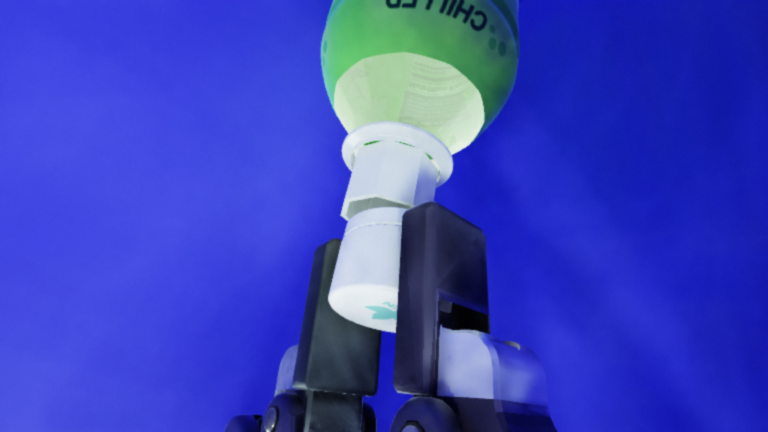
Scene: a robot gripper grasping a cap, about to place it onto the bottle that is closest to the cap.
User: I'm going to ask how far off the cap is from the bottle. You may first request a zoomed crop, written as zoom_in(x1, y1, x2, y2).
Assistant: zoom_in(310, 140, 540, 370)
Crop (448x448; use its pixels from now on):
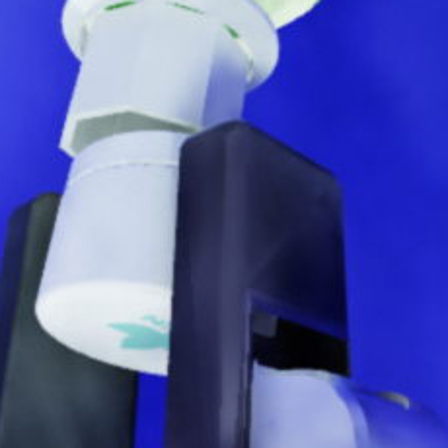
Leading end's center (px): (178, 192)
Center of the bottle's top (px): (144, 153)
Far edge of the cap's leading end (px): (166, 240)
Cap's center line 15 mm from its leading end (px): (161, 295)
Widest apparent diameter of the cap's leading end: 221 px
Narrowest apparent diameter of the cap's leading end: 110 px
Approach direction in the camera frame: [0.19, -0.86, 0.47]
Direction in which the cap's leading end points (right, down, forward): [0.17, -0.82, 0.54]
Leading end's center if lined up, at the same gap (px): (138, 180)
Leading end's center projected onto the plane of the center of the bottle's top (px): (183, 165)
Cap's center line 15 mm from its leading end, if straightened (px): (159, 298)
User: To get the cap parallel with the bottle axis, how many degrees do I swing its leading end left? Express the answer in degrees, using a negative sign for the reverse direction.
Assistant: -1
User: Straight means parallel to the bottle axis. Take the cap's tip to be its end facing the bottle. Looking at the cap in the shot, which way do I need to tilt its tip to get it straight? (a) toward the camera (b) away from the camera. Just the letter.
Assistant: a
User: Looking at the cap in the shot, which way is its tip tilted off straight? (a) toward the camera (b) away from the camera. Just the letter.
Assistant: b
